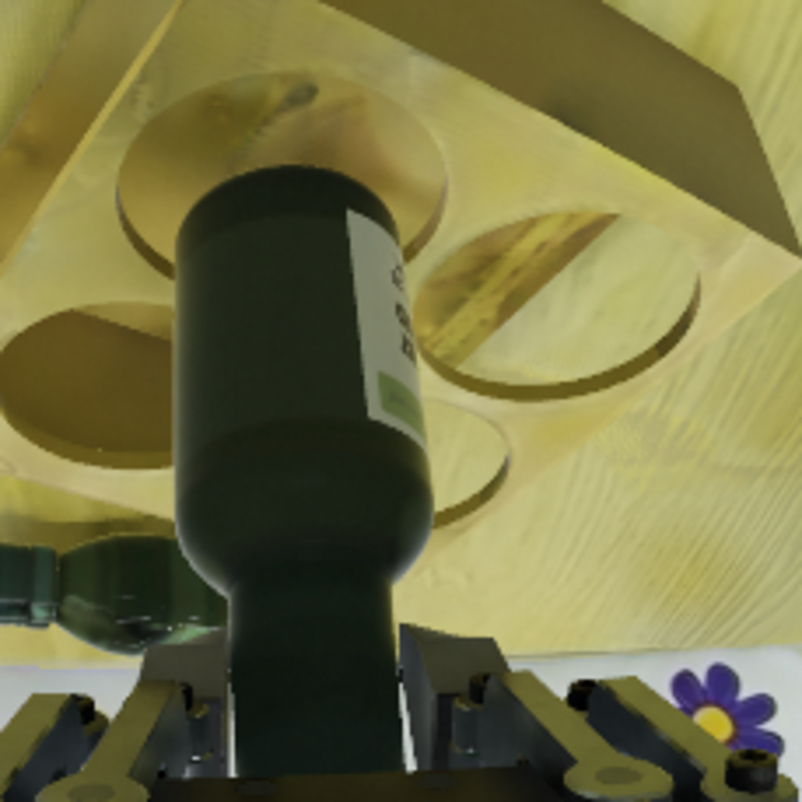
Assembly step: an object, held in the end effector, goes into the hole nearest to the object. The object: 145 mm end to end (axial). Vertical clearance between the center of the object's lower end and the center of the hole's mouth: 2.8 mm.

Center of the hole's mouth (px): [282, 200]
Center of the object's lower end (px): [286, 232]
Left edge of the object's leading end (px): [183, 238]
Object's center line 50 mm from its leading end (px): [298, 429]
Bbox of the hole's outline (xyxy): [114, 72, 446, 307]
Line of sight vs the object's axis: 48°
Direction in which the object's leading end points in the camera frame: [-0.04, -0.85, 0.53]
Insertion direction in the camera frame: [-0.03, -0.84, 0.55]
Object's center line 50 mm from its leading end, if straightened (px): [295, 426]
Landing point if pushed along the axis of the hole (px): [285, 222]
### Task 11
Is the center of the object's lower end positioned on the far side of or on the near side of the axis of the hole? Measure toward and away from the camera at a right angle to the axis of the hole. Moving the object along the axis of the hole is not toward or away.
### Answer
Far side
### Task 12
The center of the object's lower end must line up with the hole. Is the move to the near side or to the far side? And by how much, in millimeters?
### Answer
Near side, 7 mm
